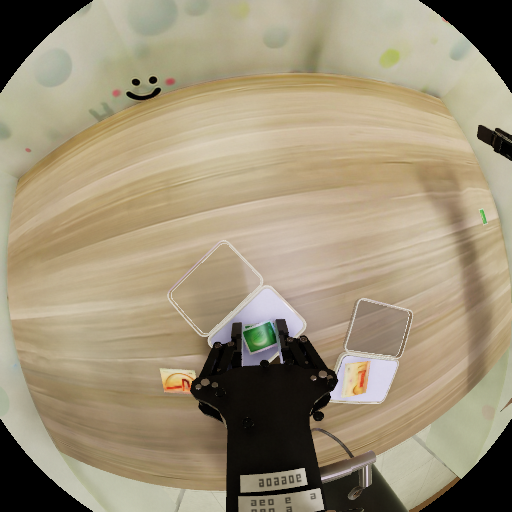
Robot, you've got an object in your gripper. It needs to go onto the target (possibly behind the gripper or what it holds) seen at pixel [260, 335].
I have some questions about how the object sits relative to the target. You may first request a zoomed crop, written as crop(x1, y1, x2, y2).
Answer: crop(200, 280, 300, 380)
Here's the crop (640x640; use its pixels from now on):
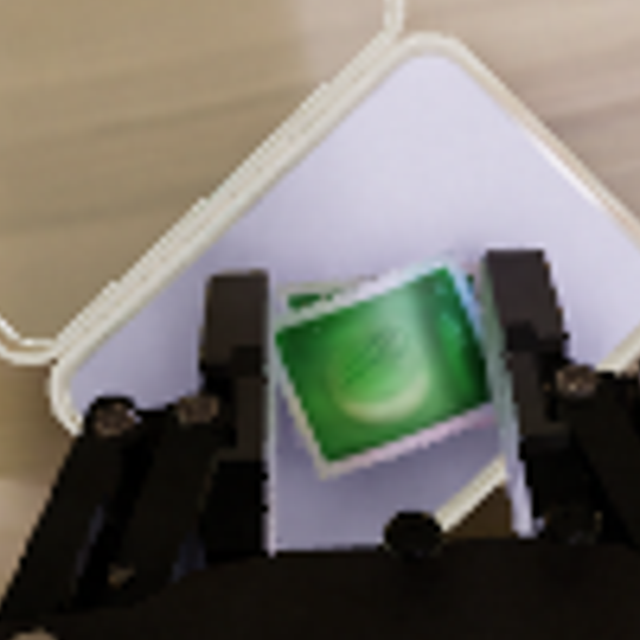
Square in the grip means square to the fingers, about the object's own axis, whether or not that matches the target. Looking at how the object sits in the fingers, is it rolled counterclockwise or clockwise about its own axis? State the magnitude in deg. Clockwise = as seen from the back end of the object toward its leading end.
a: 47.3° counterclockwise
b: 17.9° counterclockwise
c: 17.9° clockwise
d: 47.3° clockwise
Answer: b
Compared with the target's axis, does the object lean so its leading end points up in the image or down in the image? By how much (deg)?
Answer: Hard to tell from this view: probably between 25.0° up and 5.0° down. A closer look or another angle would help.
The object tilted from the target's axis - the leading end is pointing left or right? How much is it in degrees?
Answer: Can't tell exactly from this view: somewhere between 21.0° left and 10.0° right. I'd look again from closer, or from another side.
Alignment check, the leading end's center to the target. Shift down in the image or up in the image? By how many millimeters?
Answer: up, 0.2 mm
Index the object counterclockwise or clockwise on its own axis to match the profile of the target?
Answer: clockwise
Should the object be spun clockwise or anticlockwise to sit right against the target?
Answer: clockwise
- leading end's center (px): (386, 365)
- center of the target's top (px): (388, 356)
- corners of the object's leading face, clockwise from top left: (252, 323), (453, 245), (517, 403), (319, 479)
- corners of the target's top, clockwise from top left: (273, 283), (484, 260), (501, 425), (293, 448)
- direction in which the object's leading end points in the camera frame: [-0.01, 0.16, 0.99]
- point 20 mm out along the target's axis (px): (392, 393)
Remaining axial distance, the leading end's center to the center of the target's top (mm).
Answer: Can't tell exactly when looking along the axis: roughly 0 to 13 mm. A side view would help.
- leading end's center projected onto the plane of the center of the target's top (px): (385, 357)
